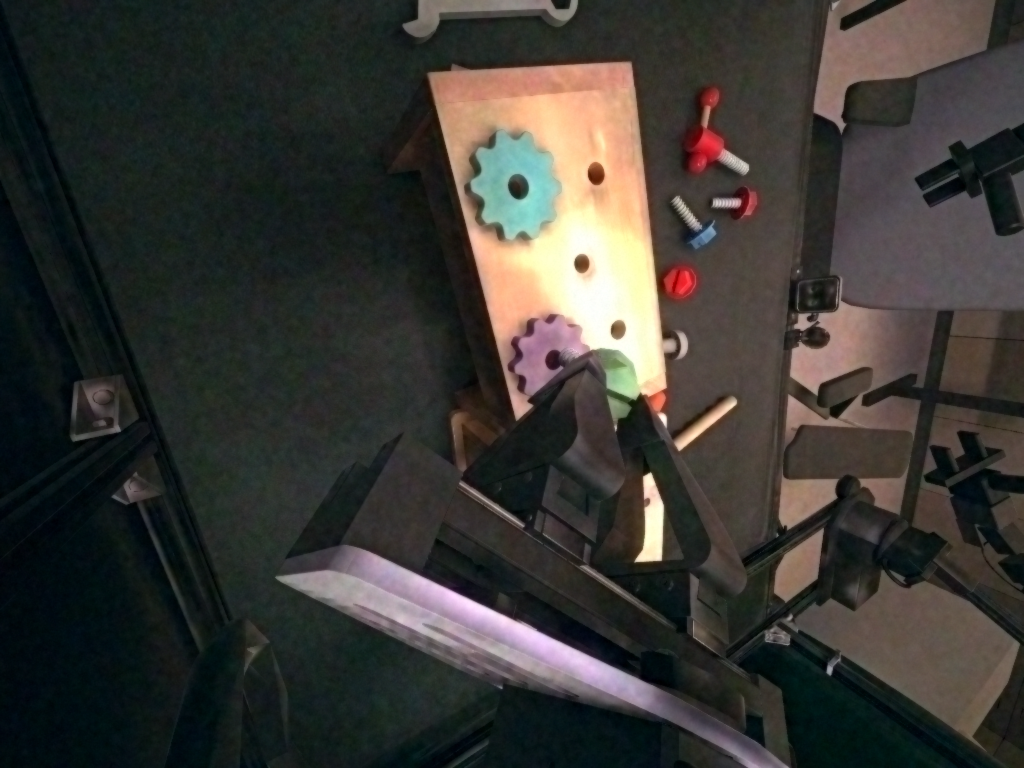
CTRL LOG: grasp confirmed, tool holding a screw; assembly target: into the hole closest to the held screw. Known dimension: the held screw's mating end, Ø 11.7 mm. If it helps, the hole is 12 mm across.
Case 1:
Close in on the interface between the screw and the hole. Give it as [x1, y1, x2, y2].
[510, 320, 610, 420]
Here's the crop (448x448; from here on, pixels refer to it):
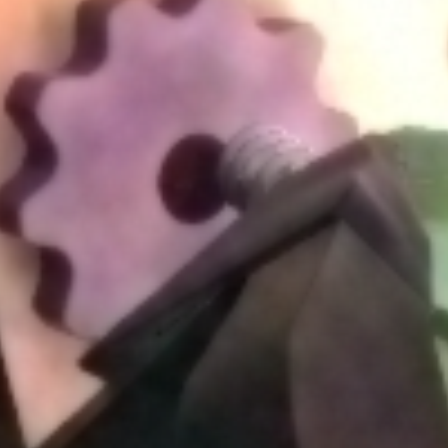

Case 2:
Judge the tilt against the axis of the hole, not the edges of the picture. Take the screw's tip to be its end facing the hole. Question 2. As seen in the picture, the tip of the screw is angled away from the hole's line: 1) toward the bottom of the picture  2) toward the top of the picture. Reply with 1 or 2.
2

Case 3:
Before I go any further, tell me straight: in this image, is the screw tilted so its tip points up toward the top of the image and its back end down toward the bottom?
Yes

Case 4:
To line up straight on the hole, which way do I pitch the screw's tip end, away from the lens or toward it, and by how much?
Toward the lens, 13°

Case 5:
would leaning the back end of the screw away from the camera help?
yes

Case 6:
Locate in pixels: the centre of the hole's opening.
(197, 179)

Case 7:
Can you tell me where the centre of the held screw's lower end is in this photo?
(255, 162)

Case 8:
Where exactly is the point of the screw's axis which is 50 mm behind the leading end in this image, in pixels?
(419, 300)

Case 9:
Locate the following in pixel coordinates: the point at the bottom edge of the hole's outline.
(186, 223)

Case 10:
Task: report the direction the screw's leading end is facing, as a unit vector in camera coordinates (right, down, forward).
[-0.20, -0.34, 0.92]

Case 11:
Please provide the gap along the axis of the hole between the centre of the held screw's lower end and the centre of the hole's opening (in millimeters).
12.3 mm

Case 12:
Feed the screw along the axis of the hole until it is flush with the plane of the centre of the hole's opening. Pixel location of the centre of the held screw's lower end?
(201, 149)

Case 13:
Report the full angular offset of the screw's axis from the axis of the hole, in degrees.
17°
